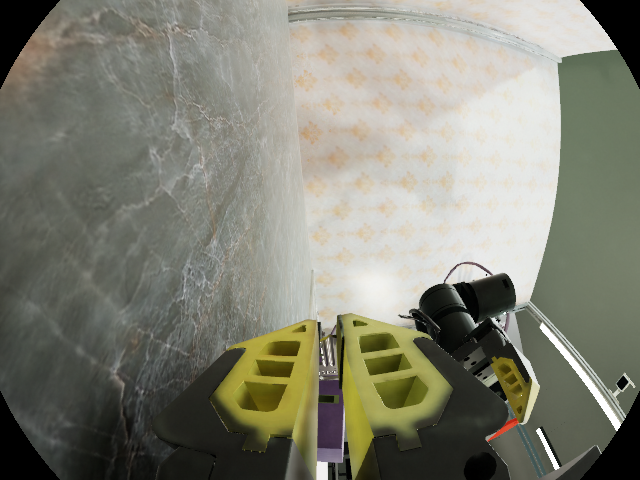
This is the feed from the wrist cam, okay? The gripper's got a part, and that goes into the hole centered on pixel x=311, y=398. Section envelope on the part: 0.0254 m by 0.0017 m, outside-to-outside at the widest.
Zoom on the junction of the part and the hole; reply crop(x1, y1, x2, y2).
crop(270, 290, 410, 430)
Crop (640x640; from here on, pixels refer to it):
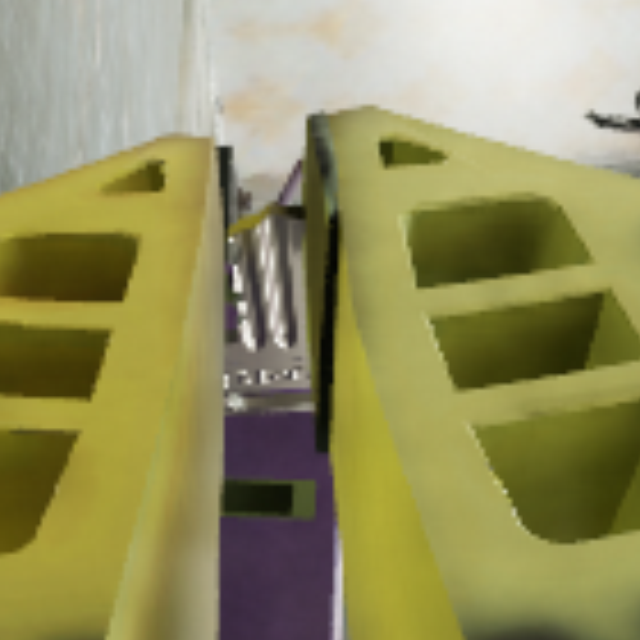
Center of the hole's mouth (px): (190, 495)
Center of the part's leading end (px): (289, 406)
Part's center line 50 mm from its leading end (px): (270, 217)
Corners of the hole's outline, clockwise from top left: (93, 472), (293, 483), (291, 515), (87, 503)
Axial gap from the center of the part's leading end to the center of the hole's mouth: 2.6 cm
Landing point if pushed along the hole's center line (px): (297, 496)
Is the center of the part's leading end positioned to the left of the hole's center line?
No
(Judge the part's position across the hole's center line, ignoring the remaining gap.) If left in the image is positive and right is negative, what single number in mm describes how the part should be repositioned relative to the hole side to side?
+15 mm
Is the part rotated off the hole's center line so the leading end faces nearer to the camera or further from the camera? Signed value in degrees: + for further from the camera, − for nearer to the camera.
12
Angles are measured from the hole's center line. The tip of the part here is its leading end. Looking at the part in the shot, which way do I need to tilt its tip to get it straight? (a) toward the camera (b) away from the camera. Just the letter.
a
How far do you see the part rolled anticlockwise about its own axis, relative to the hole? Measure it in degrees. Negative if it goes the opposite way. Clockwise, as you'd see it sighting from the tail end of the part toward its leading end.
6
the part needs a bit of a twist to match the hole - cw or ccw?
cw
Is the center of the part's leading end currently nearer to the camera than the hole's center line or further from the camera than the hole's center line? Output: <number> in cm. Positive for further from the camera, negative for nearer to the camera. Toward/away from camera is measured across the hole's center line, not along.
-0.3
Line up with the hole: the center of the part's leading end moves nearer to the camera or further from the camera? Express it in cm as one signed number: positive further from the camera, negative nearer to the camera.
0.3
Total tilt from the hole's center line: 12°
